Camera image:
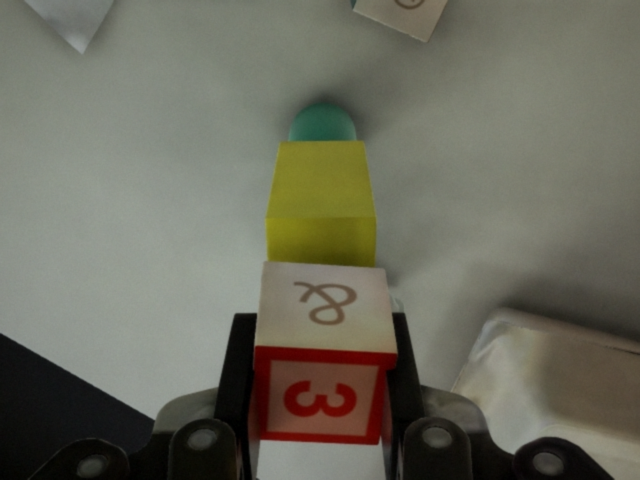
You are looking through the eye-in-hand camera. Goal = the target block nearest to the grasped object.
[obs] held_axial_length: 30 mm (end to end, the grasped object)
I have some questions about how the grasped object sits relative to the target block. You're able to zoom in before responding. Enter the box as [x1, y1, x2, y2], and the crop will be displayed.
[160, 100, 500, 440]
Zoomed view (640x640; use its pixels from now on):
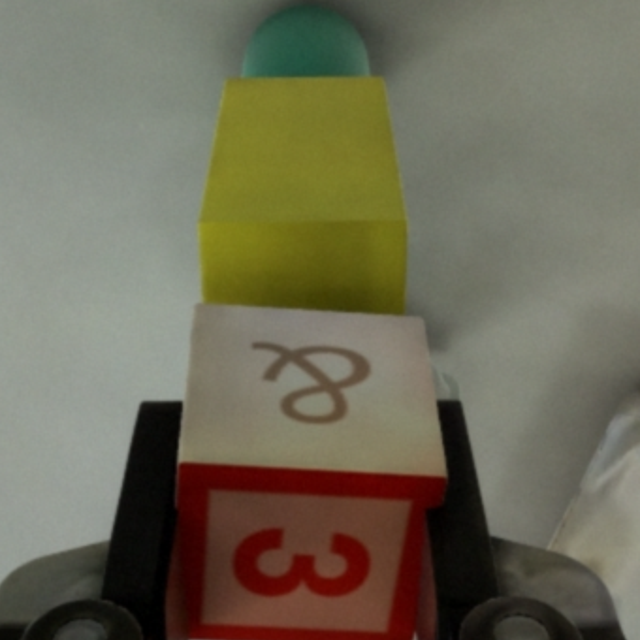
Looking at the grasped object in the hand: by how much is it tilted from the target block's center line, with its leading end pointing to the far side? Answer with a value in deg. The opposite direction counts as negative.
-7
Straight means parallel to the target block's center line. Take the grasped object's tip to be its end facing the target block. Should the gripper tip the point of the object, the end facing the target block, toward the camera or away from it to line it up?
Away from it
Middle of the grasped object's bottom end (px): (299, 395)
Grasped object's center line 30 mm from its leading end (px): (302, 563)
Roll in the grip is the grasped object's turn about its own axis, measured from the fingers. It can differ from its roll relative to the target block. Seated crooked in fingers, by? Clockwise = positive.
+5°
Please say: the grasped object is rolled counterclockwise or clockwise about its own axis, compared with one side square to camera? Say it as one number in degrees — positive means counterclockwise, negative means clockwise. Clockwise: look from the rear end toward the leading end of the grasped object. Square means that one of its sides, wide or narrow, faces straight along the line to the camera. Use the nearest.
-6
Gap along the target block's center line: 9.2 mm
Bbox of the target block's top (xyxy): [195, 219, 409, 400]
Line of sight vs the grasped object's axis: 41°
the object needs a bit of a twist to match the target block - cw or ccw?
ccw
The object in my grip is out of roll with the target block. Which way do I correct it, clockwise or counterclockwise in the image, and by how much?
Counterclockwise, by 6°.
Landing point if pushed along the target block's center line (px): (300, 360)
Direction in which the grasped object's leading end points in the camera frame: [-0.01, -0.57, 0.82]
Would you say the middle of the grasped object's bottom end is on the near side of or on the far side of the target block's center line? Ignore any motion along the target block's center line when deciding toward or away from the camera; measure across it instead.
Far side
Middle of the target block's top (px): (303, 313)
